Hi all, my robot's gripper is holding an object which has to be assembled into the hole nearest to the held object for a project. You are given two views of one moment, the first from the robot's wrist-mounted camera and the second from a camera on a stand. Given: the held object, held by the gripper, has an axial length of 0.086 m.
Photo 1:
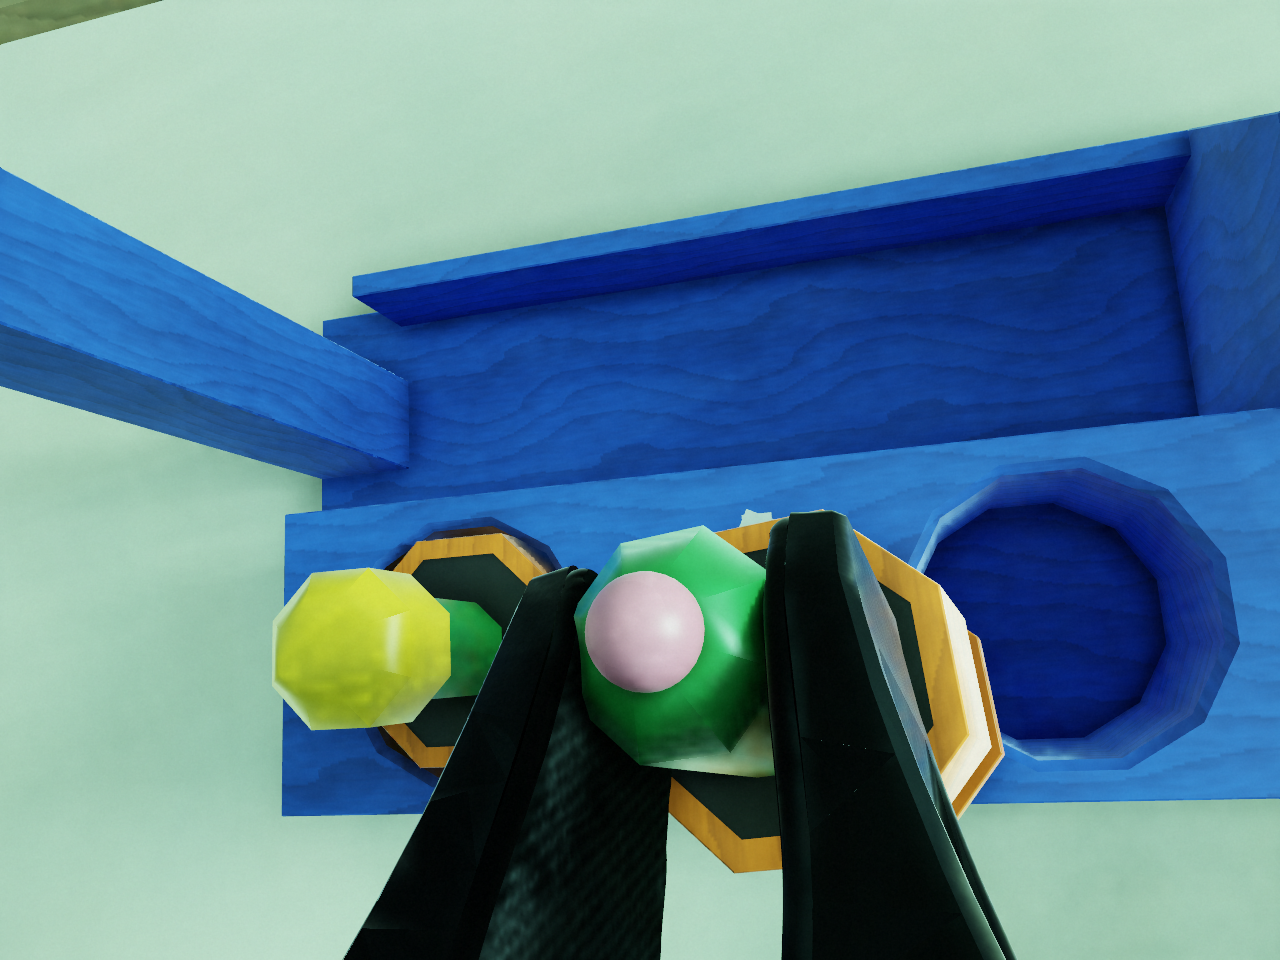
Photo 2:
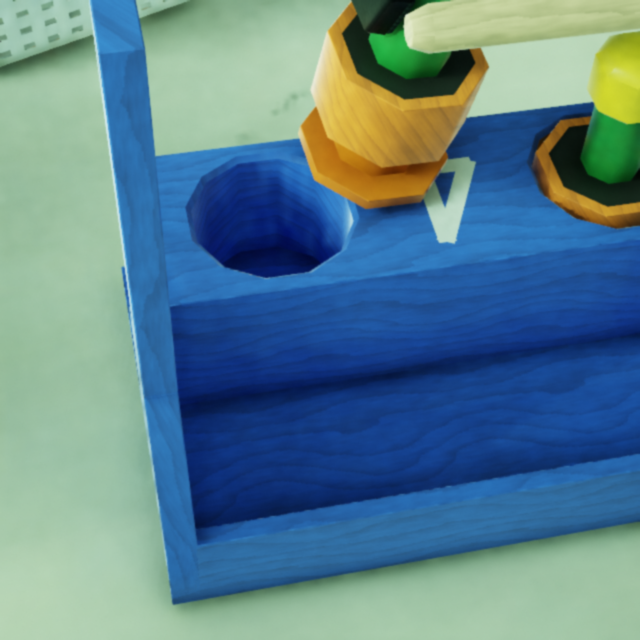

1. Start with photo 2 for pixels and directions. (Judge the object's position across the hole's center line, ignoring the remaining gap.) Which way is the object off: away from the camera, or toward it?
away
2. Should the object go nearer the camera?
Yes
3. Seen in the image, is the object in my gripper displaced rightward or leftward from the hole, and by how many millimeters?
Rightward, 27.2 mm
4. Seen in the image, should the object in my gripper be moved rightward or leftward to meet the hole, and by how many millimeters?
Leftward, 27.2 mm
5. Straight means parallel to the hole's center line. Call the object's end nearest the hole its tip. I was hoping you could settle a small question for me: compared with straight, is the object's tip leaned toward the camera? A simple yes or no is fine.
No
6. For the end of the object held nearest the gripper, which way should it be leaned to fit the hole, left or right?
left
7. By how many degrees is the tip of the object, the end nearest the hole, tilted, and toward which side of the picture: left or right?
10° to the left
